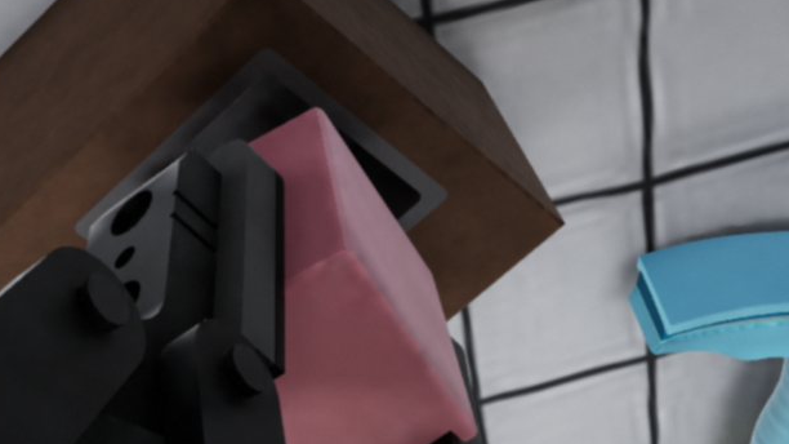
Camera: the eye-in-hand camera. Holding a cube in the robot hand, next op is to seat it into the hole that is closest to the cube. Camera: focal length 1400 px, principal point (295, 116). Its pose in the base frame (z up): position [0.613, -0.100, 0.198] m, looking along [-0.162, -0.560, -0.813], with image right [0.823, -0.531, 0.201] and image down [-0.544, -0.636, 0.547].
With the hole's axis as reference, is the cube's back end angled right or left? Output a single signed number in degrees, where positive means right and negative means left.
-5

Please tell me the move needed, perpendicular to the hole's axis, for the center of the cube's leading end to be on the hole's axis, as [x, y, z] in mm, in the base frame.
[-0.8, -2.2, 0.0]

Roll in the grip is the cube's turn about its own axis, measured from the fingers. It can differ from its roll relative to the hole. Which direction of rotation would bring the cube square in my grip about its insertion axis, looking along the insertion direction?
Counterclockwise

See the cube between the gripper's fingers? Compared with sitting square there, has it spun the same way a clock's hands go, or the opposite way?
It has spun the same way as a clock's hands, by 10°.

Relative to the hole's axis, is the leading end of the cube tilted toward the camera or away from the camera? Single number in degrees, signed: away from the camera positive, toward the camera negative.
6

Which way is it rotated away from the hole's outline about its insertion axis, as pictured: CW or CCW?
CW

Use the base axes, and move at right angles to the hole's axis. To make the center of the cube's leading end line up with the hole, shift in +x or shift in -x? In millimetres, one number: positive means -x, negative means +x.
0.8

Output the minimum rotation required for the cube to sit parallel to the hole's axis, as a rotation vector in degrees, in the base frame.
[7, 3, 0]

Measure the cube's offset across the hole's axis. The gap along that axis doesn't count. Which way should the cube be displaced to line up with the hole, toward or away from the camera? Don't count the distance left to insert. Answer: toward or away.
away

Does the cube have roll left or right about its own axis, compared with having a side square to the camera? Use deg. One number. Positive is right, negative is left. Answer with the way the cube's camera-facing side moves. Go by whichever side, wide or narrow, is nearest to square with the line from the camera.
-24

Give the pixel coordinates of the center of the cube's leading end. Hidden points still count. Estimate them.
(276, 246)

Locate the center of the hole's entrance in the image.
(265, 211)

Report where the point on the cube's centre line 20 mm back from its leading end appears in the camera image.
(288, 339)

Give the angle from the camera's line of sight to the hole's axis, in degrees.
39 deg

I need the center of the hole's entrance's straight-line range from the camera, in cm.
20.1 cm

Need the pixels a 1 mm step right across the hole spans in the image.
7.0

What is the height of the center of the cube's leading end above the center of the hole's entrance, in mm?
10.7 mm

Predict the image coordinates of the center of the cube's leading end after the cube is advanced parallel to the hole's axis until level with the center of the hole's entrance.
(261, 199)
